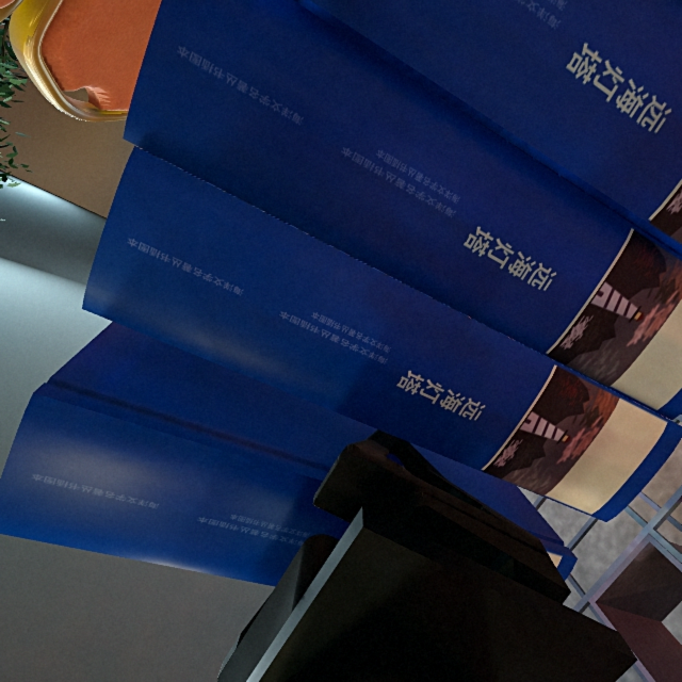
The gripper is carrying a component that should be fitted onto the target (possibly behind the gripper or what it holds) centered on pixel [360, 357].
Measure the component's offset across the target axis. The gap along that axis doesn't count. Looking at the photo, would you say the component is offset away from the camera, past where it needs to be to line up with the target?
No

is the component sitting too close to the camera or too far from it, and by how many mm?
too close to the camera, 11.7 mm

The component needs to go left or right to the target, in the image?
Right

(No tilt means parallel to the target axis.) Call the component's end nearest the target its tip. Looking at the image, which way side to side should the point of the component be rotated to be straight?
Left

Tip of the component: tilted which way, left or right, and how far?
2° to the right
